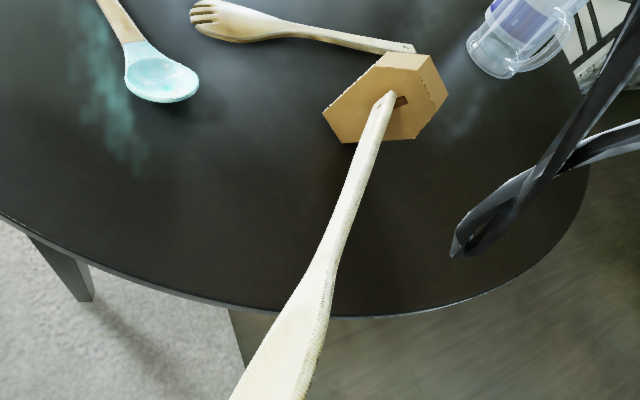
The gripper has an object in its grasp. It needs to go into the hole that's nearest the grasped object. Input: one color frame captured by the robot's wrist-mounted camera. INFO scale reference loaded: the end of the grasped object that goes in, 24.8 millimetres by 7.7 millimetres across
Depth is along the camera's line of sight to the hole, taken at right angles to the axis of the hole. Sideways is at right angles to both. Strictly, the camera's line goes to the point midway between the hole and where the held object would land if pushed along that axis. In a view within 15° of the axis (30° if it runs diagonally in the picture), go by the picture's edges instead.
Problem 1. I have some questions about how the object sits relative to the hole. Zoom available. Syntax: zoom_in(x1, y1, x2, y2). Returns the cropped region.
zoom_in(300, 60, 430, 190)
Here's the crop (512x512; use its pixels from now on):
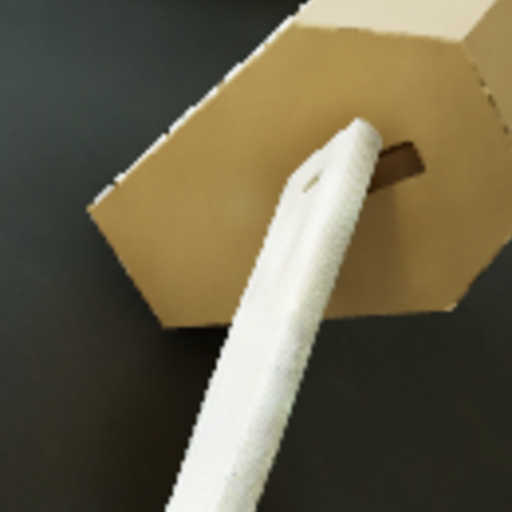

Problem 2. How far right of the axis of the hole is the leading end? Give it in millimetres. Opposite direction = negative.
-9.2

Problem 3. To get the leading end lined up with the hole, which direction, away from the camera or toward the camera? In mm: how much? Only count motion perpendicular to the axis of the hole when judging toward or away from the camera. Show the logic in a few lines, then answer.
Leading end at x=336, y=154, hole at x=373, y=172
Gap along the axis ≈ 3.7 mm
Pushed straight in, it lands at x=343, y=146
Its miss has a component of 0.2 px toward the camera
Scale that way ≈ 3.66 px/mm
Offset = 0.2 / 3.66 = 0.1 mm
So: Away, 0.1 mm

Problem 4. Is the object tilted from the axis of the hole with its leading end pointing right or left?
Left

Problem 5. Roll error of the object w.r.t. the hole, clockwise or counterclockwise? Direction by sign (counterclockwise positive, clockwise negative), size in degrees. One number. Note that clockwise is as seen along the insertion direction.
13

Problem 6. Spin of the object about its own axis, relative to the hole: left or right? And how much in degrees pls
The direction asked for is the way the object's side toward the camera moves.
Left, 13 deg

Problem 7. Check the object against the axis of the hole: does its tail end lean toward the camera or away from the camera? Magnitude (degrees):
Toward, 8 deg

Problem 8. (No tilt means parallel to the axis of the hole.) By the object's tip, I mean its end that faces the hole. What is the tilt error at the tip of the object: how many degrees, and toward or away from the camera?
8° away from the camera

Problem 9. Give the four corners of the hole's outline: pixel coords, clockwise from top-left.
x=321, y=174, x=411, y=138, x=428, y=170, x=338, y=205

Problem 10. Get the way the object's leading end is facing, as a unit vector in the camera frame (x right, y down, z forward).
[0.32, -0.67, 0.67]

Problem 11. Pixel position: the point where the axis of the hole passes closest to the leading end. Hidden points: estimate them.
x=367, y=180

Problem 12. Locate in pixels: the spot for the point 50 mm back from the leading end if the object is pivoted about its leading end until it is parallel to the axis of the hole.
x=238, y=269
